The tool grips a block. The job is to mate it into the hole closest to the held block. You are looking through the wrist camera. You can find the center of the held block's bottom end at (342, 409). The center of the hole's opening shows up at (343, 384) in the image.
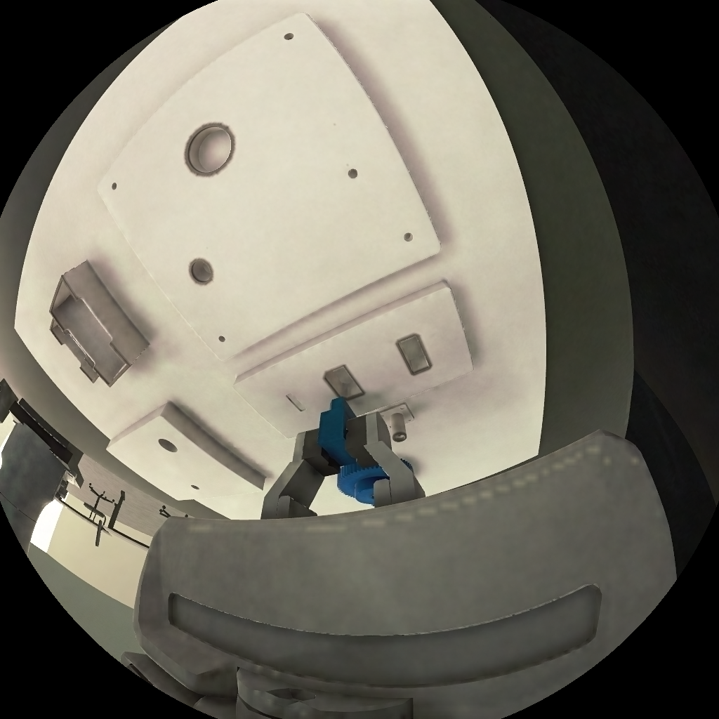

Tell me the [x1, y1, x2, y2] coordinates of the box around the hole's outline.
[325, 367, 362, 398]
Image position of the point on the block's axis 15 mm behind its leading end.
(342, 433)
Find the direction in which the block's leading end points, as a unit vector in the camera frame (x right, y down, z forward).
[-0.01, -0.61, 0.80]
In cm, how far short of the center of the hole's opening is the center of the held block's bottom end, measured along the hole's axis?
0.65 cm
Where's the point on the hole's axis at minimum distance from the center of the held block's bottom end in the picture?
(342, 394)
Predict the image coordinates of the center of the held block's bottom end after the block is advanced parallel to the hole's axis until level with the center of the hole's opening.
(343, 399)
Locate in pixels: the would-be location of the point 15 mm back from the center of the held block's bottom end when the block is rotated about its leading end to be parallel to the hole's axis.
(342, 433)
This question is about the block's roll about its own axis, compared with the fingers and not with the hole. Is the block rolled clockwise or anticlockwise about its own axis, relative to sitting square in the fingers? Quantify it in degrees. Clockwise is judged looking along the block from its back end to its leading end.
0°
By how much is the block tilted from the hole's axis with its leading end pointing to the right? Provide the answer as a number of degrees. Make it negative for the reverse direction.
1
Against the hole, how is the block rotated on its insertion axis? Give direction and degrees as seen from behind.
Clockwise 4°
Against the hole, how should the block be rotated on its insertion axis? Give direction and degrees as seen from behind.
Anticlockwise 4°
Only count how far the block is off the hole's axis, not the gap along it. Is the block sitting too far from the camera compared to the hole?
Yes
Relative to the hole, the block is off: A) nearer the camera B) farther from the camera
B
